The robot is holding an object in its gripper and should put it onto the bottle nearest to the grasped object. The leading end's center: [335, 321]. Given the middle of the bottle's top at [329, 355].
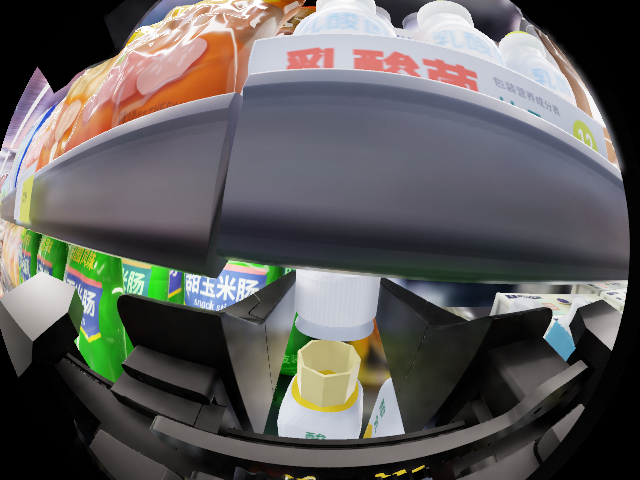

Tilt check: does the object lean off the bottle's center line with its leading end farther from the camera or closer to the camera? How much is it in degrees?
4° closer

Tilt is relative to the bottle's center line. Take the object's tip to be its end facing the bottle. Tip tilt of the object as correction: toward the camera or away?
As correction, the tip should be tilted 4° away from the camera.

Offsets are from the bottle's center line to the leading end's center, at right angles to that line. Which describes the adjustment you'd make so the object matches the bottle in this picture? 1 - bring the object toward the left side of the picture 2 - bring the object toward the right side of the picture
1

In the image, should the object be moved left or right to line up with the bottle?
Left

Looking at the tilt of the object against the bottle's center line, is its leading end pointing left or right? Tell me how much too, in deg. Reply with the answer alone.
1° right

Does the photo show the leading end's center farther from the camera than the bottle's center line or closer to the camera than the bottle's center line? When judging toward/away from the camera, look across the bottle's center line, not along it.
Farther

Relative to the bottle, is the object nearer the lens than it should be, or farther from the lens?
Farther

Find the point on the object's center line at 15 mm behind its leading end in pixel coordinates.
[337, 291]

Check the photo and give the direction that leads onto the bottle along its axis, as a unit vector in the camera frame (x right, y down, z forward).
[-0.06, 0.98, 0.18]

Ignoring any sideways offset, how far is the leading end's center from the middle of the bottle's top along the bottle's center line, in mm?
18.8 mm

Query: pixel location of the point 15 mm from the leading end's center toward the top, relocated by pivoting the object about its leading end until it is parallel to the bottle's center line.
[338, 291]

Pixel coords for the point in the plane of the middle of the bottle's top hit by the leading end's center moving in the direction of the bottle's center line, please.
[331, 352]
